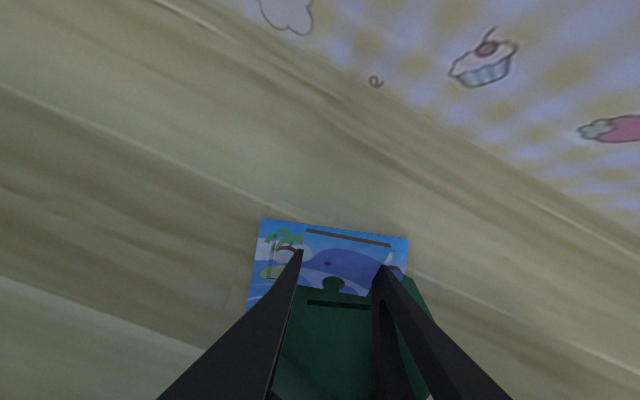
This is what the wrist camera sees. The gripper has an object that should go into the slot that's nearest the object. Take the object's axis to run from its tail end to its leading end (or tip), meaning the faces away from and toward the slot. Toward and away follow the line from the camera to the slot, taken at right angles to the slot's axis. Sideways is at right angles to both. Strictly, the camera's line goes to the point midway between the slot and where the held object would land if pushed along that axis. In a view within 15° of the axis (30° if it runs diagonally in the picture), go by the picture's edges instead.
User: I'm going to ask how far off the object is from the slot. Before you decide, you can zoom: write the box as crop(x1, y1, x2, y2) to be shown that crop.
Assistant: crop(110, 60, 450, 400)
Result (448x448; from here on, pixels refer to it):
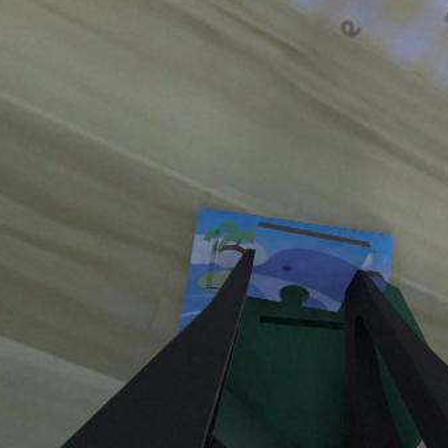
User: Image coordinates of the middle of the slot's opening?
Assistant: [332, 325]
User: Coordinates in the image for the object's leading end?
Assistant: [291, 300]
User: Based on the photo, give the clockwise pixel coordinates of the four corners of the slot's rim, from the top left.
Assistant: [260, 315], [398, 328], [401, 335], [259, 322]
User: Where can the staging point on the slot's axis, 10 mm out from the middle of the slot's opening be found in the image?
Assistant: [339, 311]
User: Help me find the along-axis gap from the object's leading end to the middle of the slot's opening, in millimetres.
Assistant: 11.0 mm
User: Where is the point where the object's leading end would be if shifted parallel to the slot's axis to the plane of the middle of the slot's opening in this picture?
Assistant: [285, 316]
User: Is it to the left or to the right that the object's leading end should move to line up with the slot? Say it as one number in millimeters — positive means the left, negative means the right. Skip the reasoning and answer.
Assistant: -20.0
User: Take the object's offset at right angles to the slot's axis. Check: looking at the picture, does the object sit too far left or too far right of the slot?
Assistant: Too far left
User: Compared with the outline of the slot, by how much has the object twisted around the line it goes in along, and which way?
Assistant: Clockwise, 6°.
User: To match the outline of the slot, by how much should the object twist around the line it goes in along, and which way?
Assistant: Anticlockwise, 6°.
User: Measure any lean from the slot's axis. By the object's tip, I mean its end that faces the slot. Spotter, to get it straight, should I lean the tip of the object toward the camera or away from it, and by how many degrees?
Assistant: Toward the camera, 4°
